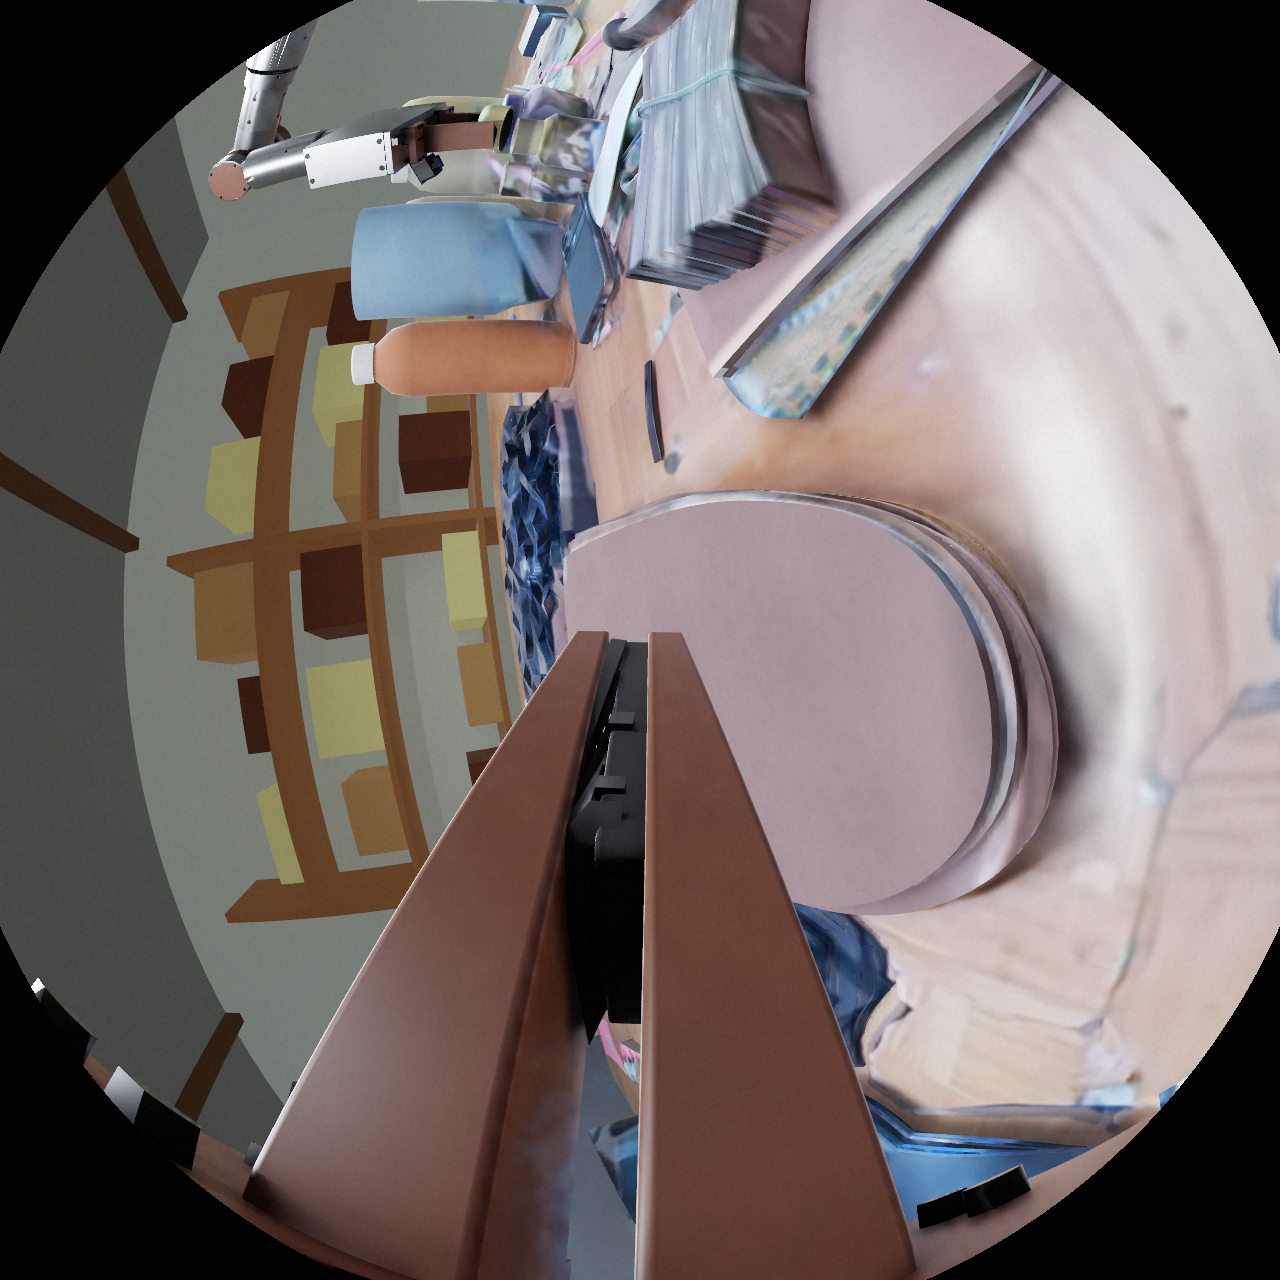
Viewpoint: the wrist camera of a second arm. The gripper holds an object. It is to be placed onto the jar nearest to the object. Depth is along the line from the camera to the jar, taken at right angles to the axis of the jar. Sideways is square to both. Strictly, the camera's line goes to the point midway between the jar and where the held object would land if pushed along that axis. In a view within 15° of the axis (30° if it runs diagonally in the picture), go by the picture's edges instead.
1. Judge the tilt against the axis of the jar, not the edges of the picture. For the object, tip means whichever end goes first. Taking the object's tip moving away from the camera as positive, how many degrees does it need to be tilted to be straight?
15.4°

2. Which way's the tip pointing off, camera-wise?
Toward the camera.

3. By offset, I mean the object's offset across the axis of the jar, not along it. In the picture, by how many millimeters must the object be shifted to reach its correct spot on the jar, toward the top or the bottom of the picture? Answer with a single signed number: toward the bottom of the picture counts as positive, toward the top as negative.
+6.3 mm

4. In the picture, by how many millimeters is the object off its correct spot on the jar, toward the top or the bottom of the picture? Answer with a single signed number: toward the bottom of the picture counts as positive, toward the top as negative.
-6.3 mm

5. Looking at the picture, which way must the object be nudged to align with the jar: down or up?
Down
